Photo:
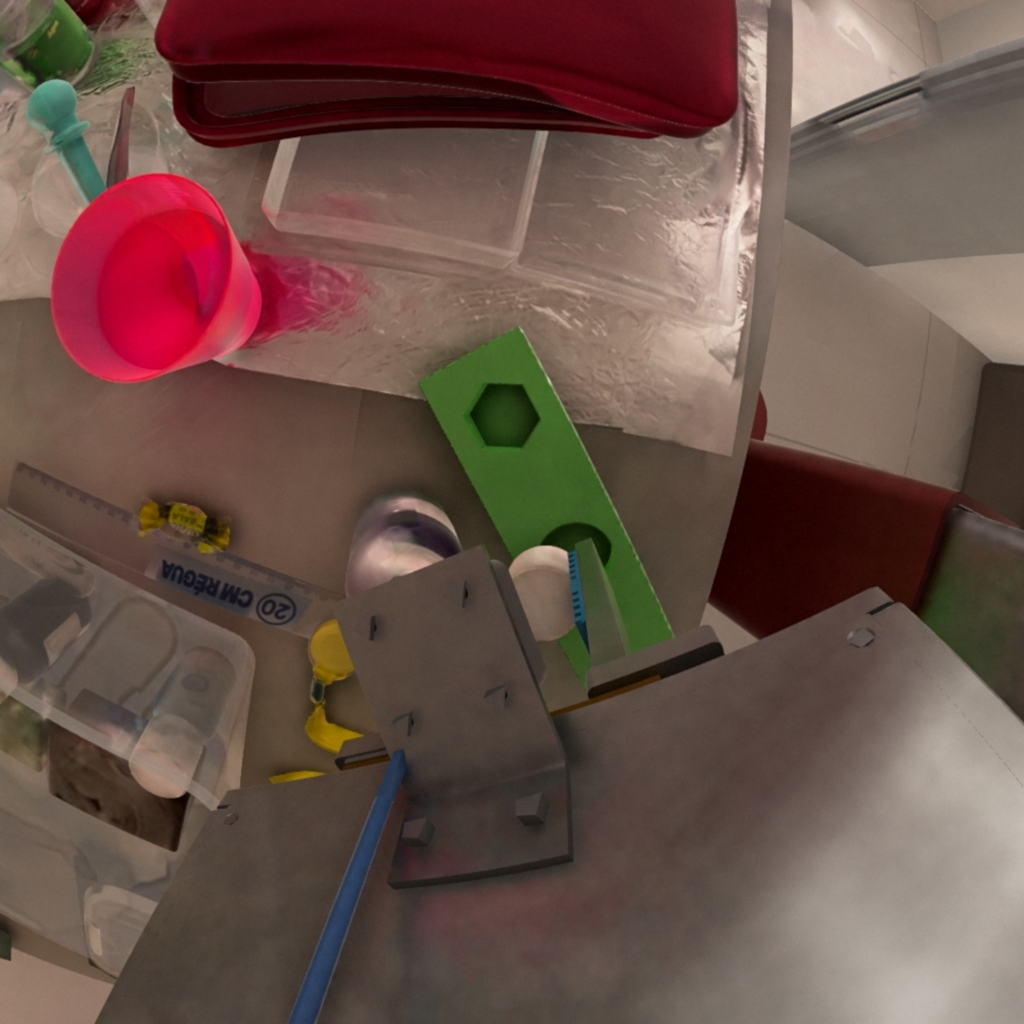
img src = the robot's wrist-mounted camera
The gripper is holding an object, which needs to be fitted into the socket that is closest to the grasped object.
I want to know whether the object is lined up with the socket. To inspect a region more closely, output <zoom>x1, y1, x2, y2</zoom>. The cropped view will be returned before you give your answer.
<zoom>430, 440, 670, 680</zoom>
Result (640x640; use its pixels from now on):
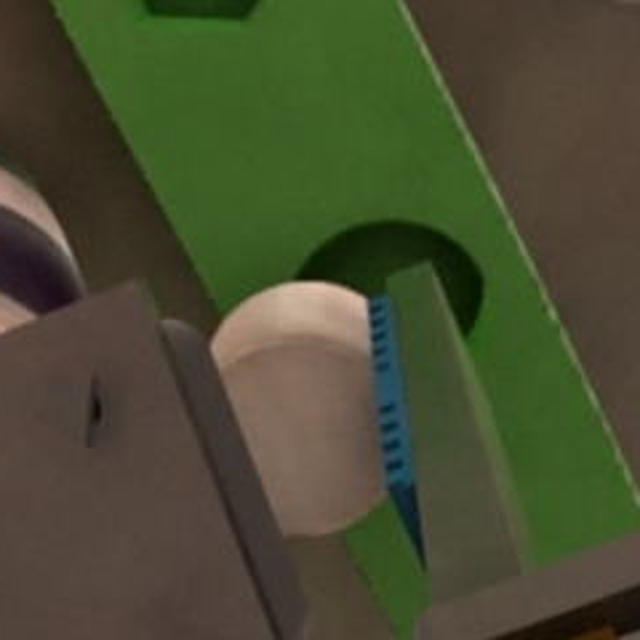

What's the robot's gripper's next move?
Move the object 11 mm right and 1 mm towards the camera. Then push it straight in.

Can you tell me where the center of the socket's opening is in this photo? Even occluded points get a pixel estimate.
(387, 317)

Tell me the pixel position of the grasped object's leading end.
(305, 377)

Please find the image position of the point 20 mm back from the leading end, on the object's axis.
(295, 431)

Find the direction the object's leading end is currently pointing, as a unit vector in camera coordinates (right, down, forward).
[0.12, -0.20, 0.97]

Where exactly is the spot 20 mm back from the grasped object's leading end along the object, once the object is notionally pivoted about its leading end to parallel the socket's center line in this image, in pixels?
(297, 435)

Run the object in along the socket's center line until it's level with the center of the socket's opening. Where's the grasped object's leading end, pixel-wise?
(313, 322)

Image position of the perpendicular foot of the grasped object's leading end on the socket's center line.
(389, 371)
